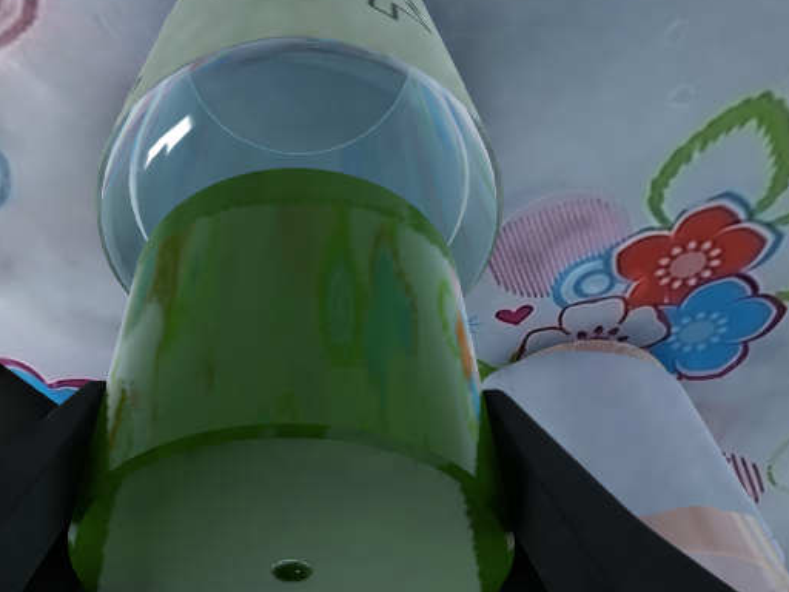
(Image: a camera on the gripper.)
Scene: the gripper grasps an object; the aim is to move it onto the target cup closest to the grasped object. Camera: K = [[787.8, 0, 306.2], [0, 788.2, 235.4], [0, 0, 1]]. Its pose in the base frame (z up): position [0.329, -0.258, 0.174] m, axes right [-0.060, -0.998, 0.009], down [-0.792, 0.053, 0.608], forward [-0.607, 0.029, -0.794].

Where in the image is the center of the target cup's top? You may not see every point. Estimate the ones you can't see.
(299, 240)
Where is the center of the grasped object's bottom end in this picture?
(296, 303)
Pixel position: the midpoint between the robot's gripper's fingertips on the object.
(295, 417)
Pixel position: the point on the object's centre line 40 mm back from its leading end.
(292, 529)
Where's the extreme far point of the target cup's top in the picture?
(299, 373)
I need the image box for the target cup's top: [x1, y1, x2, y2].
[104, 63, 493, 372]
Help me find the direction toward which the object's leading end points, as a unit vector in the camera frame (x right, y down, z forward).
[0.00, -0.62, 0.79]
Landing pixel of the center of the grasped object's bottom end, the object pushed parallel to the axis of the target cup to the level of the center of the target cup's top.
(296, 272)
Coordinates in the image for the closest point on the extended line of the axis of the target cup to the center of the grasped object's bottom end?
(299, 270)
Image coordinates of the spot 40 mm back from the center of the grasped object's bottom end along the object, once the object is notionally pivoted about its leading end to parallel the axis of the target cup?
(296, 527)
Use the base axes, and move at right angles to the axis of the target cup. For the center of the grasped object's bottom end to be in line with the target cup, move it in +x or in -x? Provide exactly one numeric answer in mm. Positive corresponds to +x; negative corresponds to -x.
6.9
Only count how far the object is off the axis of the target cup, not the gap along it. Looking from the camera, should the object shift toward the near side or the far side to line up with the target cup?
Near side
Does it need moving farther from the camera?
No.
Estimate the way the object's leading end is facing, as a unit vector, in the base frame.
[0.01, -0.01, -1.00]
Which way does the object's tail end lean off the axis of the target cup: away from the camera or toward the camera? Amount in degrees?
away, 1°
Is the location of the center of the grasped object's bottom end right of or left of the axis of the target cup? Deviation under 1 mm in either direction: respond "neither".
neither
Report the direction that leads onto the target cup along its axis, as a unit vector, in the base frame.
[0.00, 0.00, -1.00]
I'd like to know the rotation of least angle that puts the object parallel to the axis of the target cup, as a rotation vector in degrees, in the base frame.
[1, 1, 0]
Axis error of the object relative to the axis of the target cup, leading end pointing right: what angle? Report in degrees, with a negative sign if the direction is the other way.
1
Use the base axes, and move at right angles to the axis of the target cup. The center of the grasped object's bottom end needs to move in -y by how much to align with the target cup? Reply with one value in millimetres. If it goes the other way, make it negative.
1.0
